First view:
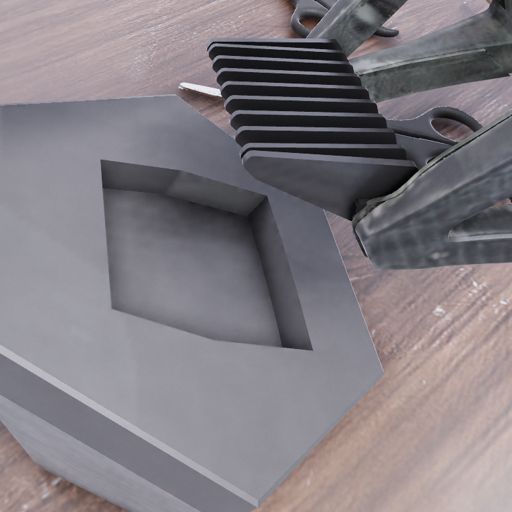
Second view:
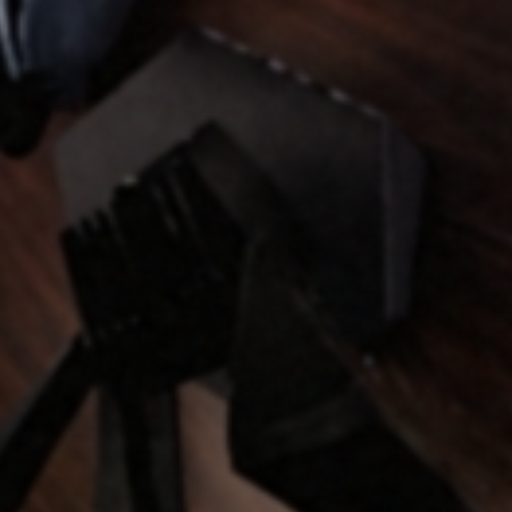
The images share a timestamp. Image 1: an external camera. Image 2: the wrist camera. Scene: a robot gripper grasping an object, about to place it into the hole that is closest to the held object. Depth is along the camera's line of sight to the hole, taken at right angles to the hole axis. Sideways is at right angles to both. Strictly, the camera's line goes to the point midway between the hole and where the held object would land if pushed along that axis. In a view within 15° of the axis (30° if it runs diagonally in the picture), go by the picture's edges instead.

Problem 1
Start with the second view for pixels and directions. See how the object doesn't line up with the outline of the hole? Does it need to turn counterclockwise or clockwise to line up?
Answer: counterclockwise

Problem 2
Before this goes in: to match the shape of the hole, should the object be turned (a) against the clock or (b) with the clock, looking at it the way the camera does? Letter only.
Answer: a

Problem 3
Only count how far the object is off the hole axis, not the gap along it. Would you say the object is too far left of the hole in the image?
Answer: No

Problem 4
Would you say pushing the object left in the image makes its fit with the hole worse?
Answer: No

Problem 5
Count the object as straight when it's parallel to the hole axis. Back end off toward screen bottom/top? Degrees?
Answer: Toward screen bottom, 2°

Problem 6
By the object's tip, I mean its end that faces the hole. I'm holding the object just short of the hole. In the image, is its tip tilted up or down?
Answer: Up

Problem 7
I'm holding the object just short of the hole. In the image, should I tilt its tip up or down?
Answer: Down

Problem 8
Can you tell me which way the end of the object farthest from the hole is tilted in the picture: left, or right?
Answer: Right

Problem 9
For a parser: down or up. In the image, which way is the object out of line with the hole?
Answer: down
